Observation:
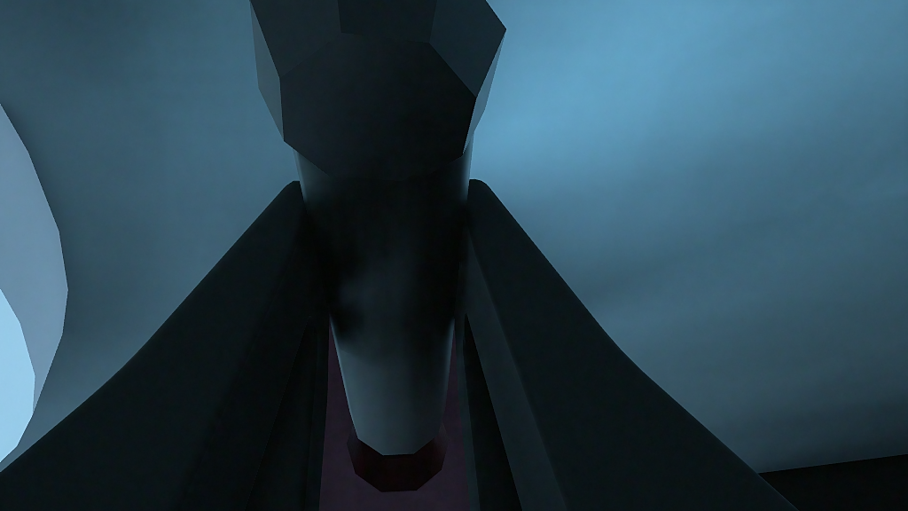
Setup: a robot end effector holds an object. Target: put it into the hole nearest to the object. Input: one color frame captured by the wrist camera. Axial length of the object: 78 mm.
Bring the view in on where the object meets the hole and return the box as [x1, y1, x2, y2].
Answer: [180, 121, 570, 511]
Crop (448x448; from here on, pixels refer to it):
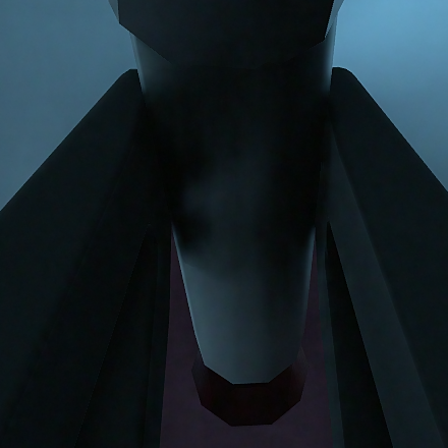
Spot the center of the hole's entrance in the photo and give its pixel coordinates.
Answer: (250, 368)
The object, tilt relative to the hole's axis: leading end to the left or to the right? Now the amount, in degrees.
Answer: right, 1°
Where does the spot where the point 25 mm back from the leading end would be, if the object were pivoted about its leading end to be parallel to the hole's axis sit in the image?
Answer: (250, 245)
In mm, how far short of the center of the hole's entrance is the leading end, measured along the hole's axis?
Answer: 24 mm
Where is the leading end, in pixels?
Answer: (250, 331)
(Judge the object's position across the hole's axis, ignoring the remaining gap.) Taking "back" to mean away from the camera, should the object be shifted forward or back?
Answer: back
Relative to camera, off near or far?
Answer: Near
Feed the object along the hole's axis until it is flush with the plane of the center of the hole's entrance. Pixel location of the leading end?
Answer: (250, 386)
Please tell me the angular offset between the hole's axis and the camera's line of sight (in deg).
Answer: 20°
